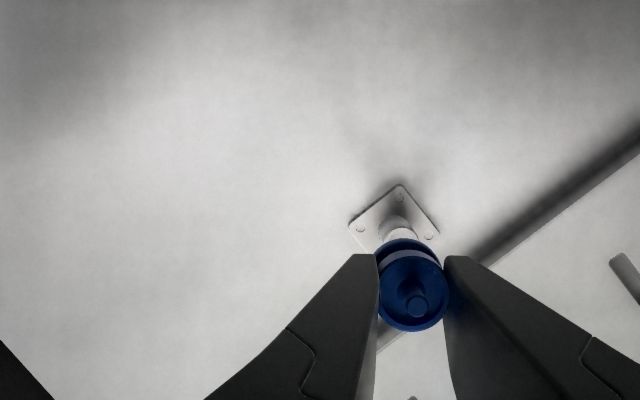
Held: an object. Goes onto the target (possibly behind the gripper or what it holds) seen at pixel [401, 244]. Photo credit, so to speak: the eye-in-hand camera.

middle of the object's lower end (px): (403, 274)
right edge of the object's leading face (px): (440, 274)
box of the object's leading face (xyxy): [366, 237, 440, 310]
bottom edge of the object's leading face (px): (402, 310)
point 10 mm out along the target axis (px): (407, 254)
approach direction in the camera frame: [0.01, -0.14, 0.99]
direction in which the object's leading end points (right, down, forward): [0.04, -0.11, 0.99]
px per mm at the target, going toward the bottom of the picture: 4.2
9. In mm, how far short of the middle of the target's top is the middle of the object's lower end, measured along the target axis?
Can't tell exactly when looking along the axis: about 9 to 24 mm. A look from the side would settle it.
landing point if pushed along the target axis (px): (391, 249)
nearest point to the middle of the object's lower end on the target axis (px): (415, 268)
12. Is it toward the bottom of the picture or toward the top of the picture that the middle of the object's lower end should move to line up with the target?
up
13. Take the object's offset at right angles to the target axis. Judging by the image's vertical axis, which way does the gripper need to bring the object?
Up
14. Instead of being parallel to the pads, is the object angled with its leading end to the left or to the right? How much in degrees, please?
0 degrees
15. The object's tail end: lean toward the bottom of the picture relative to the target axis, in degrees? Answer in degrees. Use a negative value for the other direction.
-2
